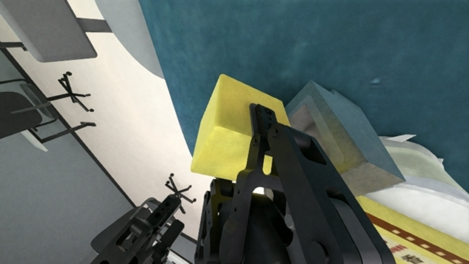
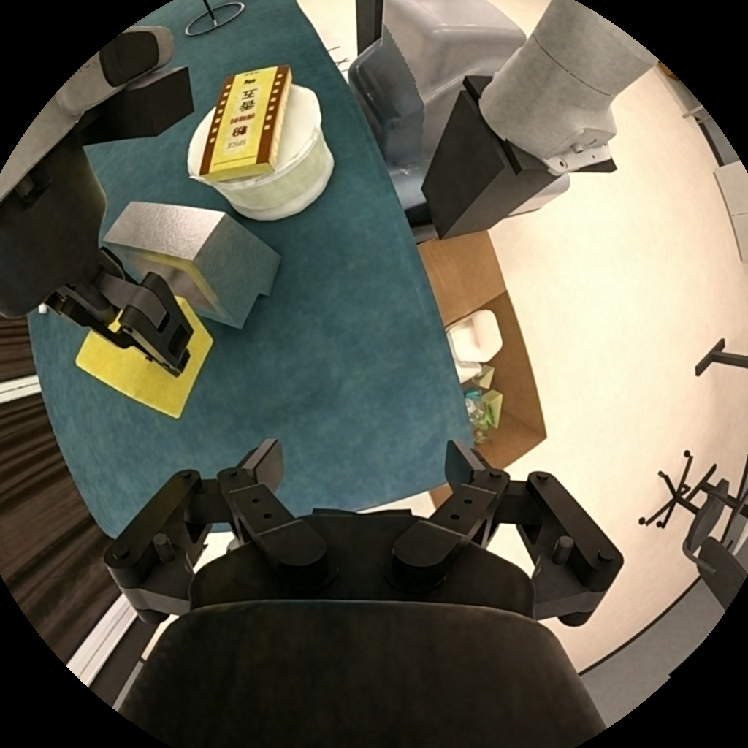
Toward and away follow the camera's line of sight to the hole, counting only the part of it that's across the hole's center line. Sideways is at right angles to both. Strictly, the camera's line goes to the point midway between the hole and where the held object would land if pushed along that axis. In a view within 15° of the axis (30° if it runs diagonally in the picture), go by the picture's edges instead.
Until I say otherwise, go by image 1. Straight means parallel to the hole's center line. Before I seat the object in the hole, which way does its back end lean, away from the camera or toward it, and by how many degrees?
Toward the camera, by 4 degrees.

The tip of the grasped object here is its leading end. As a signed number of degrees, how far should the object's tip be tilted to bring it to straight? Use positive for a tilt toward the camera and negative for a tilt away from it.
+4°

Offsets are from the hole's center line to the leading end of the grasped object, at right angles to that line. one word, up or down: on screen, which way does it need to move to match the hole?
up

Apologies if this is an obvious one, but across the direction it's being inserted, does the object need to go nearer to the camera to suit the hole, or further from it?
nearer

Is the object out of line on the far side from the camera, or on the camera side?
On the far side from the camera, 8.3 mm.

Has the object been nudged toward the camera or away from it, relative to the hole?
Away from it

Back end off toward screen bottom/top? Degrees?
Toward screen bottom, 3°
